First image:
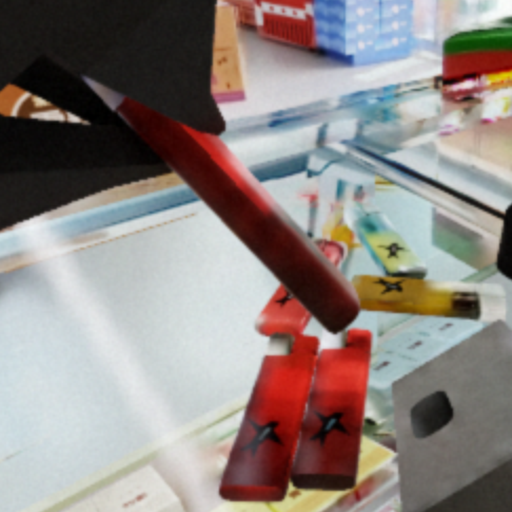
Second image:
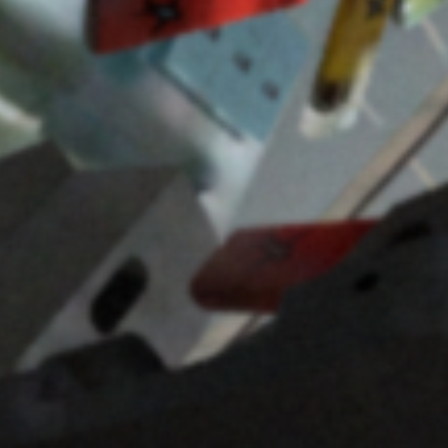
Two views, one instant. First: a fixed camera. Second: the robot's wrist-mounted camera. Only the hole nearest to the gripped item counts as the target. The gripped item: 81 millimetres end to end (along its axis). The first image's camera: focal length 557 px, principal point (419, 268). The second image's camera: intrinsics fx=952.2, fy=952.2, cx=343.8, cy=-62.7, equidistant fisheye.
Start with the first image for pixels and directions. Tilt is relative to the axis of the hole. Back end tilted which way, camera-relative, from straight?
Toward the camera.
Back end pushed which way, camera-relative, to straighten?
Away from the camera.
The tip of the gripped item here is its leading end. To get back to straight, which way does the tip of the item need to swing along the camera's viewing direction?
Toward the camera
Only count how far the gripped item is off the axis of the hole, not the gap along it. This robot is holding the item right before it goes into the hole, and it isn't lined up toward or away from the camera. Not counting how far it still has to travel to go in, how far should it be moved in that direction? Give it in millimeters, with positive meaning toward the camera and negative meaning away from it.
+5.4 mm
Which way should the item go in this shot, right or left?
It should go right.
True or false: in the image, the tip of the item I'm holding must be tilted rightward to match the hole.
False
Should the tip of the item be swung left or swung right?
It should be swung left.
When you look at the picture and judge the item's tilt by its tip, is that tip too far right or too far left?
The tip is too far right.
